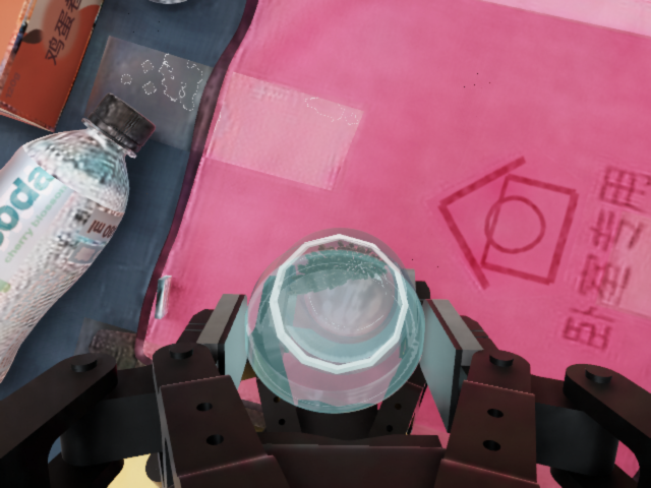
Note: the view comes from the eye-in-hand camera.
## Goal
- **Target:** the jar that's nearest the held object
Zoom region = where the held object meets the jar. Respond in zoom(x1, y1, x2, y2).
zoom(140, 150, 420, 430)
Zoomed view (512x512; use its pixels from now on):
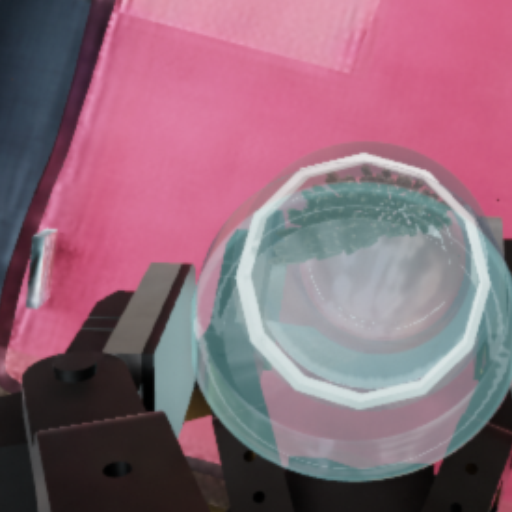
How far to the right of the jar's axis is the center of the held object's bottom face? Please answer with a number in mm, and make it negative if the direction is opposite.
-0.5
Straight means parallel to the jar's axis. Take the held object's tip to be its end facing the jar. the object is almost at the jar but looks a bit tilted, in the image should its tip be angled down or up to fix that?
its tip should be angled down.
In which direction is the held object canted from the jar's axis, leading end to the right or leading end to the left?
left
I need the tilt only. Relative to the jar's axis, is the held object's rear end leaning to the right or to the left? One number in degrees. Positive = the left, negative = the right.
-5
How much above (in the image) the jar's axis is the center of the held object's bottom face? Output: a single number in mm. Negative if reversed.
-4.2
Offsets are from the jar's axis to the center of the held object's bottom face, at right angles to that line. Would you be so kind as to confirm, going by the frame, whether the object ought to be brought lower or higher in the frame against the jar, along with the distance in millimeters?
Higher, 4.2 mm
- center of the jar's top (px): (361, 280)
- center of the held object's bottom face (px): (354, 309)
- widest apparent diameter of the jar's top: 253 px
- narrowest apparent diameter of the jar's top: 247 px
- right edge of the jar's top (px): (488, 280)
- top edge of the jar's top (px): (361, 154)
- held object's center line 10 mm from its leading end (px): (355, 337)
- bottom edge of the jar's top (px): (361, 408)
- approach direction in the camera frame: [0.08, 0.06, 0.99]
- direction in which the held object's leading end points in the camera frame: [-0.01, -0.32, 0.95]
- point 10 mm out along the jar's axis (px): (358, 283)
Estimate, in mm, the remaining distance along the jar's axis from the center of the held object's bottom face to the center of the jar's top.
Hard to tell when looking along the axis: about 1 to 20 mm. A look from the side would settle it.
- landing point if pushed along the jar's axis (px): (359, 302)
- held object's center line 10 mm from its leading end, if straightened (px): (350, 314)
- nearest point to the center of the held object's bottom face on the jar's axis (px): (356, 284)
